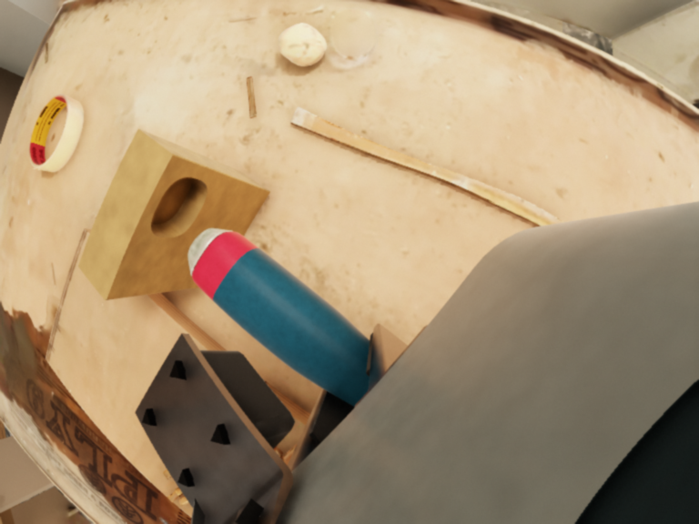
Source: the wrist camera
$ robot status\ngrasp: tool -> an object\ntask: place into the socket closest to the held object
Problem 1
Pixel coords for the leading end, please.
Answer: (199, 241)

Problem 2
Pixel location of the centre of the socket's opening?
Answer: (180, 208)

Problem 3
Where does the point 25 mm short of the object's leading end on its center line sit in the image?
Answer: (237, 275)

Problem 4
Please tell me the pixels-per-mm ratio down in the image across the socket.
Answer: 2.0

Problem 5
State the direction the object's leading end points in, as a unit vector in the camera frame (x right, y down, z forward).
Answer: [-0.78, -0.62, 0.02]

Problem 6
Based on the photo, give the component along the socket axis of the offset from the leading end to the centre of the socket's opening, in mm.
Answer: 21

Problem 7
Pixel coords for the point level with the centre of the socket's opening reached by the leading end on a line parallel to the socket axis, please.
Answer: (173, 219)

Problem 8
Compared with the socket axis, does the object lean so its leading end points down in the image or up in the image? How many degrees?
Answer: 1.9 degrees up

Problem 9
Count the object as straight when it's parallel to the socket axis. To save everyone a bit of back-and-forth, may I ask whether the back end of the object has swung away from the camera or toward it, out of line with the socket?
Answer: Away

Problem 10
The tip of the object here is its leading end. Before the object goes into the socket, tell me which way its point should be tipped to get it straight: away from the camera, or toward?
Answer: Away

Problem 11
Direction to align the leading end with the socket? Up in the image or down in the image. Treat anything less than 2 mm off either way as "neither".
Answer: Up
